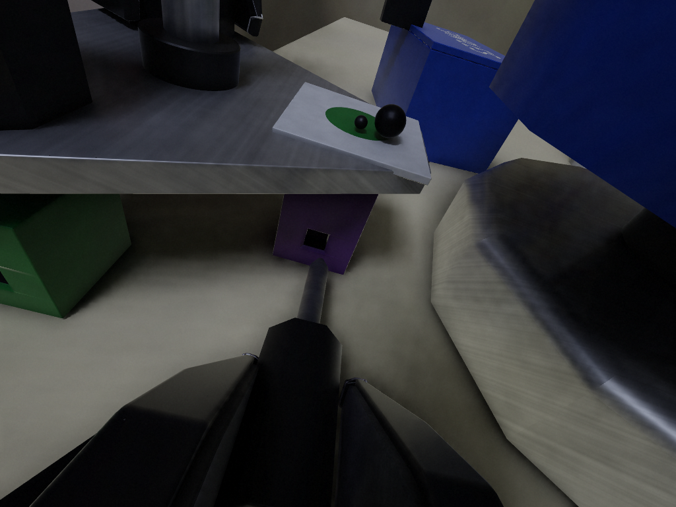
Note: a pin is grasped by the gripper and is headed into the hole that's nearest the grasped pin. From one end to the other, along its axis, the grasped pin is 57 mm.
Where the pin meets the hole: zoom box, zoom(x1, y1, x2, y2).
zoom(210, 210, 400, 400)
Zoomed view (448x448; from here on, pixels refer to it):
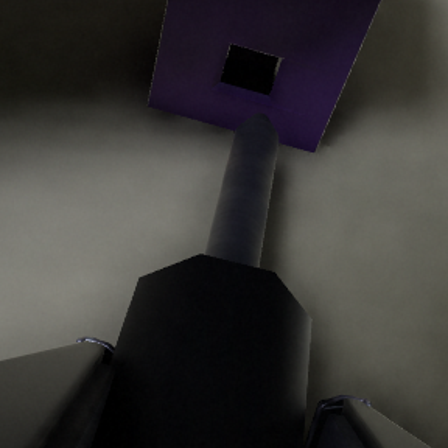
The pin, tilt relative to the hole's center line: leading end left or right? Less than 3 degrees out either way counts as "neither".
neither
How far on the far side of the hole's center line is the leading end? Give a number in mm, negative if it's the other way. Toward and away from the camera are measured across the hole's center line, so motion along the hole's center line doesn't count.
+1.8
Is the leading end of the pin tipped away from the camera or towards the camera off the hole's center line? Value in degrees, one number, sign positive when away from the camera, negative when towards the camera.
+10
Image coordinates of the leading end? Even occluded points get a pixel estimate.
x=260, y=118
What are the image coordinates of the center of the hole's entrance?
x=249, y=73
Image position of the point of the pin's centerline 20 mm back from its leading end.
x=235, y=240
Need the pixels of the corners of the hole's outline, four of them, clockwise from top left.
x=228, y=46, x=280, y=60, x=269, y=99, x=219, y=86
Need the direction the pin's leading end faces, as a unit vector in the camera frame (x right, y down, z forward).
[0.07, -0.54, 0.84]
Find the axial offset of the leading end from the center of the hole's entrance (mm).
5.1
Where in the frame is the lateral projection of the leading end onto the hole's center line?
x=241, y=102
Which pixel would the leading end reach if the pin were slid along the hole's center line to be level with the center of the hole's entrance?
x=267, y=89
